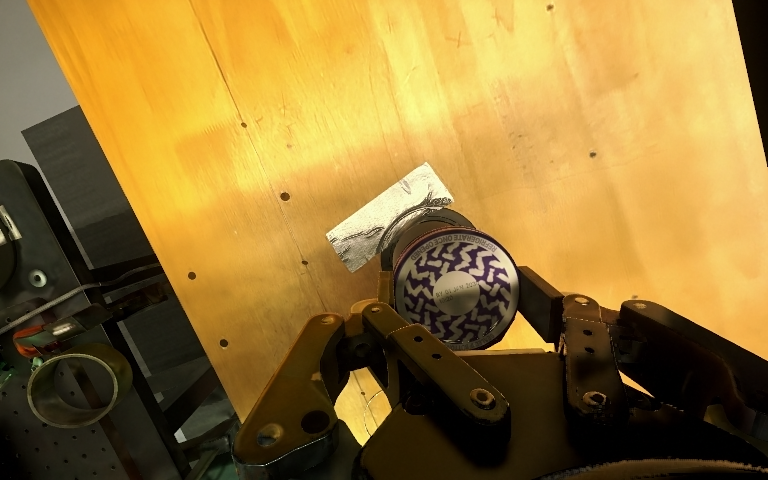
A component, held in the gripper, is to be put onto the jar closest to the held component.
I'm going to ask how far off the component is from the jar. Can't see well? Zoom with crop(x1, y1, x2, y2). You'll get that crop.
crop(290, 140, 560, 410)
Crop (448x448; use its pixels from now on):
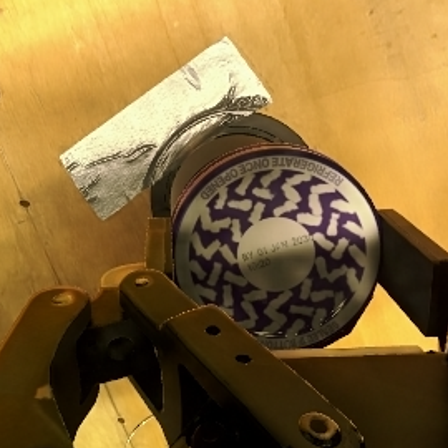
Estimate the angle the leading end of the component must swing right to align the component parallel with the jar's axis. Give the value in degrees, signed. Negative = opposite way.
0
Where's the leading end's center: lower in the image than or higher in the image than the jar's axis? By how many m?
0.0162 m higher
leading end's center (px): (270, 245)
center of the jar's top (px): (289, 278)
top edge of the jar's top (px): (293, 194)
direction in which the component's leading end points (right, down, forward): [0.02, -0.17, 0.99]
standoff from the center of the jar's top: 0.0139 m
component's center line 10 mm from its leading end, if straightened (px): (277, 256)
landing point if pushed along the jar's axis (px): (262, 233)
